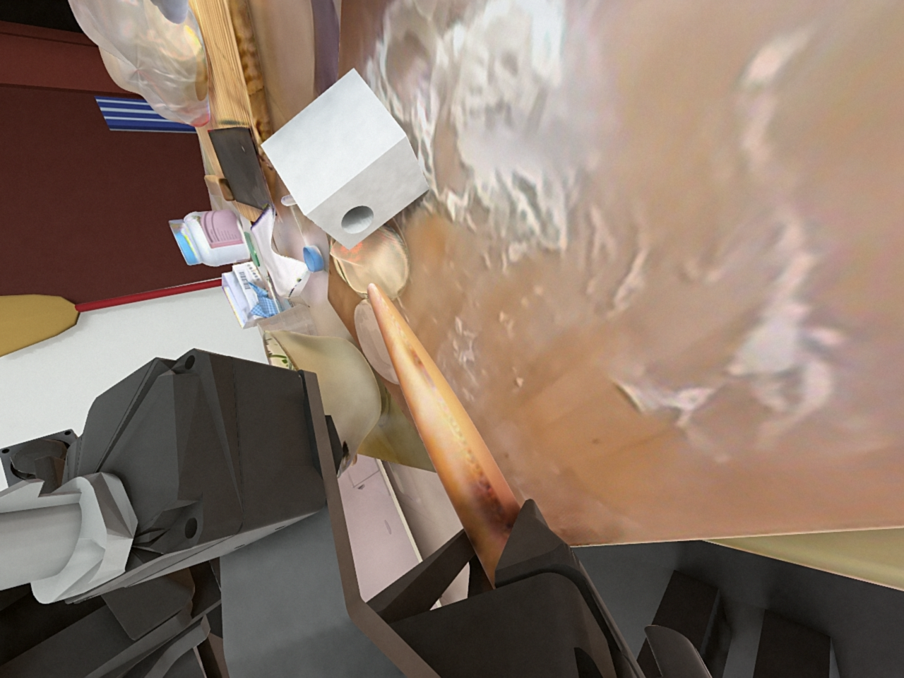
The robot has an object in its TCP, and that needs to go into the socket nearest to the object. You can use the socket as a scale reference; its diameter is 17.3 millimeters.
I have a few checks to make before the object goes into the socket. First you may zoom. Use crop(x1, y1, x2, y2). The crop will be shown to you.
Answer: crop(210, 150, 460, 400)
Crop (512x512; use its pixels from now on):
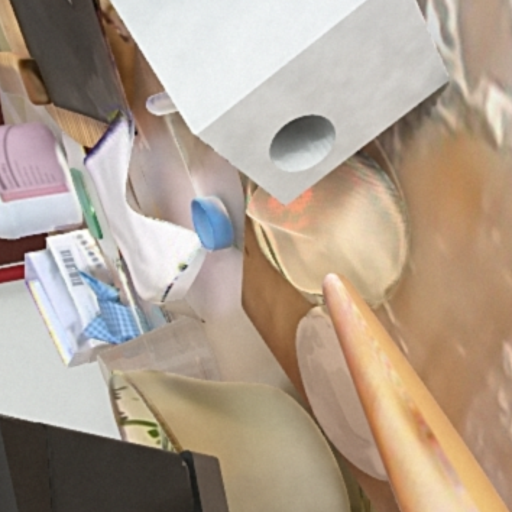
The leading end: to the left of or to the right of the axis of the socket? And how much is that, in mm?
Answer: 11.7 mm left
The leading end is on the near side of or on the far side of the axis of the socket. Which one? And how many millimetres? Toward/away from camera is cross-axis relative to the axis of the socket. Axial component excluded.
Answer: 1.1 mm to the near side
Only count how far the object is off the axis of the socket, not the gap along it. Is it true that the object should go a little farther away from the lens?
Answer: Yes
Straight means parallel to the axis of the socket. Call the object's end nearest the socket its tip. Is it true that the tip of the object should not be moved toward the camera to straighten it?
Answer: Yes
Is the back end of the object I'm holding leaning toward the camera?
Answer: No.
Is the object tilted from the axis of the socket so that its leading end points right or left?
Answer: Right
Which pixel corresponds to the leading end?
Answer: (330, 276)
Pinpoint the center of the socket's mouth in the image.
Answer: (303, 144)
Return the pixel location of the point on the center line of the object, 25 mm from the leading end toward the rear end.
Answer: (380, 372)
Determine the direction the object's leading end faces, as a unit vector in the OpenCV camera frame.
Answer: [-0.47, -0.88, 0.07]
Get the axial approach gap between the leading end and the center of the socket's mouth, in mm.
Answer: 34.4
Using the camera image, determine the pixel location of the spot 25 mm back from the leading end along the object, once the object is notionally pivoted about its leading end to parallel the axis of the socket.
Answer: (386, 363)
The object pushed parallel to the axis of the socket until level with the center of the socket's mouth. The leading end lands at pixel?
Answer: (259, 166)
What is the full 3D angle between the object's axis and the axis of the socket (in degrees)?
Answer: 11
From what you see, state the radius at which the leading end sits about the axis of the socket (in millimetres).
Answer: 11.8
